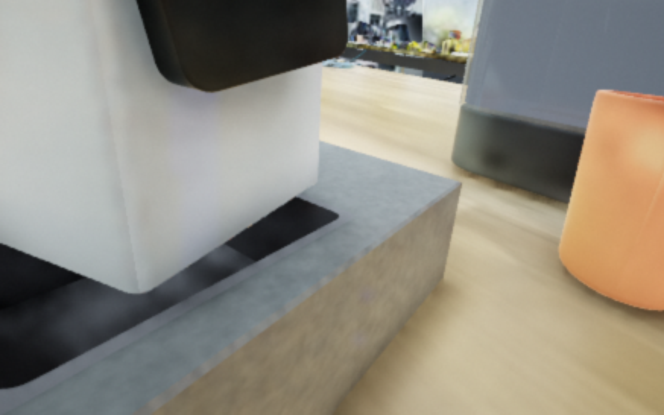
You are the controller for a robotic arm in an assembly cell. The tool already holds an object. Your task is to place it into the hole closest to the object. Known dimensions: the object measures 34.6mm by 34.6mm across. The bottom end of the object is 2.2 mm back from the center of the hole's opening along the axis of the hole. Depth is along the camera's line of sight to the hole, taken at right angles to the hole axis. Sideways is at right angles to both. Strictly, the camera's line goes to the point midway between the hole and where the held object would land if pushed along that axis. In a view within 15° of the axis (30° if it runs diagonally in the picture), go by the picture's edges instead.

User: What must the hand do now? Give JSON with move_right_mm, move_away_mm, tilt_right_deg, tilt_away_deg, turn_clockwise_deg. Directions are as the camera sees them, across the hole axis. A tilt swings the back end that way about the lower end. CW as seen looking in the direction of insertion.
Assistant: {"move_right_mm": -1.9, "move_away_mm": -1.4, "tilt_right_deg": 1, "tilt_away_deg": 1, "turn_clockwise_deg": 13}
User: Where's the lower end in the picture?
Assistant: (162, 197)
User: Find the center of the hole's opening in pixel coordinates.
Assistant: (149, 216)
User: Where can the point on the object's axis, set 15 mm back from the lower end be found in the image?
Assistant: (149, 98)
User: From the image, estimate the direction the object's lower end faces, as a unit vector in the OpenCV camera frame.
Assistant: [-0.11, 0.93, 0.34]
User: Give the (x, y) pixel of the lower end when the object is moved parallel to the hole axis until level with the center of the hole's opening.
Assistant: (163, 210)
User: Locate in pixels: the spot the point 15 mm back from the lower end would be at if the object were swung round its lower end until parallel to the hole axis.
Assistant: (152, 97)
